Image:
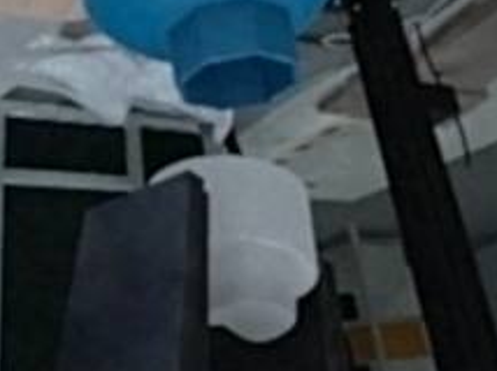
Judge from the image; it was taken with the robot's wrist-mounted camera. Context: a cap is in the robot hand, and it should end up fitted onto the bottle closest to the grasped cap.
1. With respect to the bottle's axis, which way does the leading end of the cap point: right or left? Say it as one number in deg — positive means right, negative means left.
6.1

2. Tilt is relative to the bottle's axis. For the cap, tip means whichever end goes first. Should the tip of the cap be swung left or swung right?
It should be swung left.

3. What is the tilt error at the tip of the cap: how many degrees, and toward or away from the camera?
13.3° away from the camera

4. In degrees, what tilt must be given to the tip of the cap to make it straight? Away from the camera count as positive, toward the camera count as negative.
-13.3°

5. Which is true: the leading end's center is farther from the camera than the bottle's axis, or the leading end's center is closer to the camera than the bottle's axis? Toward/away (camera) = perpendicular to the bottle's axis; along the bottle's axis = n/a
Farther

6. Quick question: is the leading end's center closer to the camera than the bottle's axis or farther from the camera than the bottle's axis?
Farther
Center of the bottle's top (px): (238, 83)
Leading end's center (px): (225, 199)
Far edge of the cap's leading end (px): (230, 235)
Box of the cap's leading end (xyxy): [146, 155, 306, 235]
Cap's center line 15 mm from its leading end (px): (226, 272)
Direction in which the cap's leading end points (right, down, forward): [0.07, -0.76, 0.65]
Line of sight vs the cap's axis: 60.8°
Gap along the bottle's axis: 20.9 mm
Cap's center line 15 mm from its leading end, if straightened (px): (236, 277)
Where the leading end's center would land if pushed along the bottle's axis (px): (212, 103)
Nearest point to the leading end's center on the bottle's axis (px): (254, 183)
